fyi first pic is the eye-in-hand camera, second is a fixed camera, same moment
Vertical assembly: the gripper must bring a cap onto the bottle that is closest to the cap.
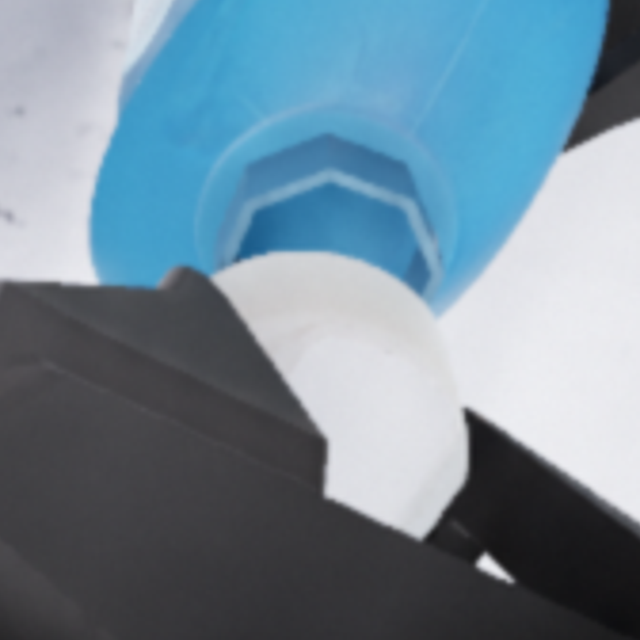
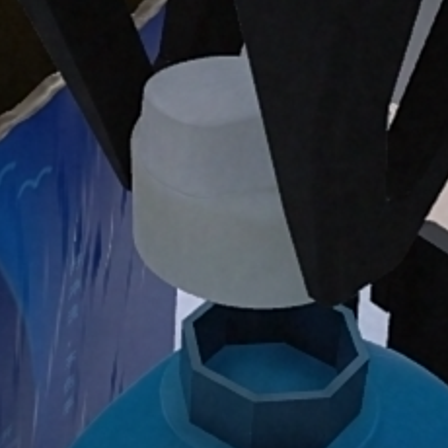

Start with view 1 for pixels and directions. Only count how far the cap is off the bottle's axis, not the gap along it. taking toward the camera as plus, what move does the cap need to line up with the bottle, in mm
+2 mm

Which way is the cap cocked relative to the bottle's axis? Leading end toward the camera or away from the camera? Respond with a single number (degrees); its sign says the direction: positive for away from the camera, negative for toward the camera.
0.4

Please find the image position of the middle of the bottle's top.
(330, 276)

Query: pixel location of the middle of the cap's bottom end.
(302, 385)

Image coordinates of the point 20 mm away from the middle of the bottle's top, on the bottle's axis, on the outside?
(338, 363)

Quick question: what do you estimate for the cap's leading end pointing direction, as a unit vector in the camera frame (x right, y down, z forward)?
[-0.09, -0.50, 0.86]

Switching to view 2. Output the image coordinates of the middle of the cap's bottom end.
(254, 231)

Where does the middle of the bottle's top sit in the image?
(274, 338)

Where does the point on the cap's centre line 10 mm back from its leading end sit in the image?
(259, 167)

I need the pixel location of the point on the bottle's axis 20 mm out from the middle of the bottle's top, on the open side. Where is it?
(286, 224)

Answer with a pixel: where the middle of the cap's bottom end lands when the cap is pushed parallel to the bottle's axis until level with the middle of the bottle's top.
(244, 345)

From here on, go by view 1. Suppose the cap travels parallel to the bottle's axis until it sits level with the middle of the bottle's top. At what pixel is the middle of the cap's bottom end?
(298, 297)
